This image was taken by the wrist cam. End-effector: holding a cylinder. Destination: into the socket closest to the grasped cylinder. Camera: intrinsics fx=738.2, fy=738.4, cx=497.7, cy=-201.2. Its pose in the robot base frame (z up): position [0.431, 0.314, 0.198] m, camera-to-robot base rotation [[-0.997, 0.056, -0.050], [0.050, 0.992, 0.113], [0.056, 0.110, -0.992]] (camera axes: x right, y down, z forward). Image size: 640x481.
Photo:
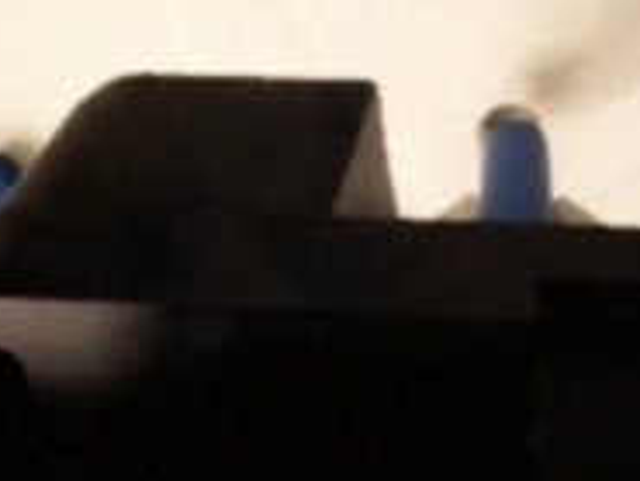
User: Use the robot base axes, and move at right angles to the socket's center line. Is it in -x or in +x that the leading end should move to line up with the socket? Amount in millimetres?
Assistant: 0 mm
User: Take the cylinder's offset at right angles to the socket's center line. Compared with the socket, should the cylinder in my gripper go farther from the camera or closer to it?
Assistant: It should go farther from the camera.
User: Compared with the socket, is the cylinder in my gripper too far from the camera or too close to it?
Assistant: It's too close to the camera.
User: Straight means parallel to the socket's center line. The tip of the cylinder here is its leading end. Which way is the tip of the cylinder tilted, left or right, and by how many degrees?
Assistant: Right, 4 degrees
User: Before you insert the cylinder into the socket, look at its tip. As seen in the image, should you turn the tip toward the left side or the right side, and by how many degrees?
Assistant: The left side, 4 degrees
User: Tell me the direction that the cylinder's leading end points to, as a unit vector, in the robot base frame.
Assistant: [-0.08, 0.00, -1.00]
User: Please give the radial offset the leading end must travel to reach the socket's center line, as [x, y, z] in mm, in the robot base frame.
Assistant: [0.3, 4.9, 0.0]
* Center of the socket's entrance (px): (510,135)
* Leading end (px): (515,150)
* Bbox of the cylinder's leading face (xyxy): [482, 118, 549, 181]
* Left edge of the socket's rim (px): (477,141)
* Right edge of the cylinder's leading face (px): (548,146)
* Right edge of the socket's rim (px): (544,130)
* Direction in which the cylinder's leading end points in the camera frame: [0.02, -0.11, 0.99]
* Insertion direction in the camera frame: [-0.06, -0.11, 0.99]
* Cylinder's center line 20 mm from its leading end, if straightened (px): (523,205)
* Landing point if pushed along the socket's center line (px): (511,117)
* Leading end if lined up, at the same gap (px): (515,169)
